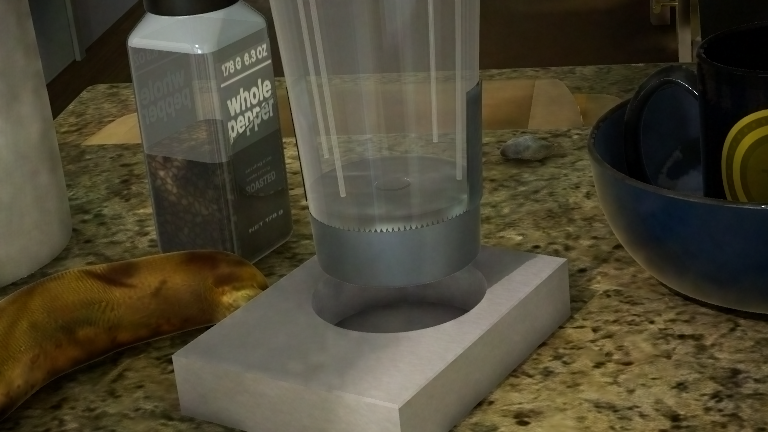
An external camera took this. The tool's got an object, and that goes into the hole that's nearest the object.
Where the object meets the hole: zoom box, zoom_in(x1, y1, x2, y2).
zoom_in(160, 0, 590, 430)
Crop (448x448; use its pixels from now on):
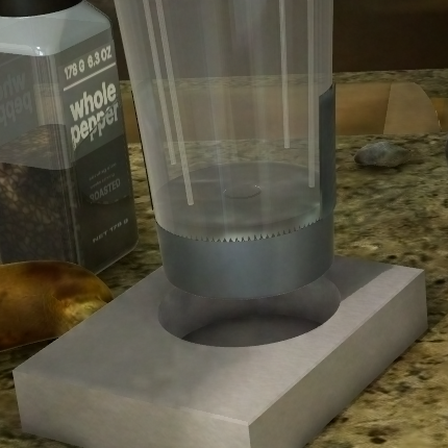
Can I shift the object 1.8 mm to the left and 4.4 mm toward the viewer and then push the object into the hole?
Yes. It's already straight, so go ahead.
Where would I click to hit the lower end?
[249, 264]
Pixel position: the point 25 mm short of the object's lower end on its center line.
[244, 208]
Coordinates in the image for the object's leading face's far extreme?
[245, 232]
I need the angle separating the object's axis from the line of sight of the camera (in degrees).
66°
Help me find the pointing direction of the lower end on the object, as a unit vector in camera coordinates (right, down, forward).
[0.09, 0.92, 0.38]
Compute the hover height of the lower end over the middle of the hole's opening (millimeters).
15.8 mm
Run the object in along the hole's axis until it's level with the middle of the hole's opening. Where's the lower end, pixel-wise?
[252, 299]
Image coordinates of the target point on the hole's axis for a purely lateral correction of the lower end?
[245, 269]
